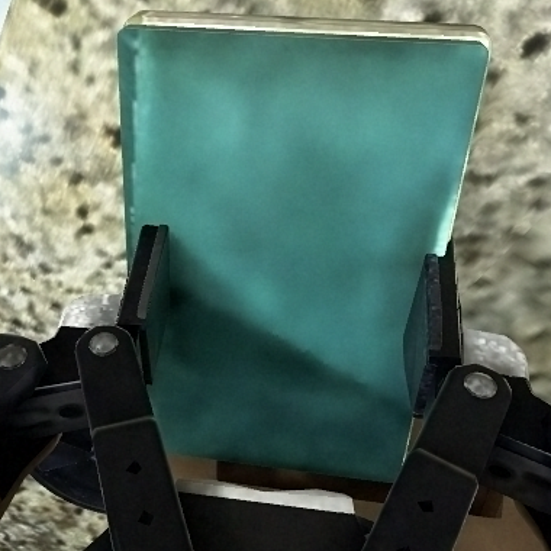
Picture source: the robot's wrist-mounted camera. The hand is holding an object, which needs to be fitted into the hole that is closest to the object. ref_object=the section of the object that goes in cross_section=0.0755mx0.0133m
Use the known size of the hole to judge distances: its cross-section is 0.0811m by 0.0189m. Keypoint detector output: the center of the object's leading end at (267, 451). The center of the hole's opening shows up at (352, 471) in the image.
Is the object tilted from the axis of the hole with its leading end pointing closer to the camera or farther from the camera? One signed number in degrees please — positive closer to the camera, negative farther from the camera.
+7
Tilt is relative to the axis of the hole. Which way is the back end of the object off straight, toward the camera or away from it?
Away from the camera, by 7°.
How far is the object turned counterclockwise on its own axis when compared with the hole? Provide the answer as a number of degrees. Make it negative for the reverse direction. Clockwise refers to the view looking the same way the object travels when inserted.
0
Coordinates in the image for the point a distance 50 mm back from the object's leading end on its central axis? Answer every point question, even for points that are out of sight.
(278, 305)
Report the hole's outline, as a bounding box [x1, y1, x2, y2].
[207, 431, 502, 516]
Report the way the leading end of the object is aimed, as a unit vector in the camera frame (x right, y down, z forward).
[-0.01, 0.87, 0.50]
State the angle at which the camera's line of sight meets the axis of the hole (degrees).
39°
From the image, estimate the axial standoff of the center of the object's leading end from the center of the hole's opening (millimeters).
3 mm
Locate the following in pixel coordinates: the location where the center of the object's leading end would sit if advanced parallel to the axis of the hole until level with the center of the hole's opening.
(266, 458)
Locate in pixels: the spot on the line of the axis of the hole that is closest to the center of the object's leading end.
(354, 464)
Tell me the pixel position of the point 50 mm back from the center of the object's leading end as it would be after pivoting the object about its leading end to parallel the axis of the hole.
(275, 319)
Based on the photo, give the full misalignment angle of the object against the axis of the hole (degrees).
7°
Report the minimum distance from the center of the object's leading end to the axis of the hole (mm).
25 mm
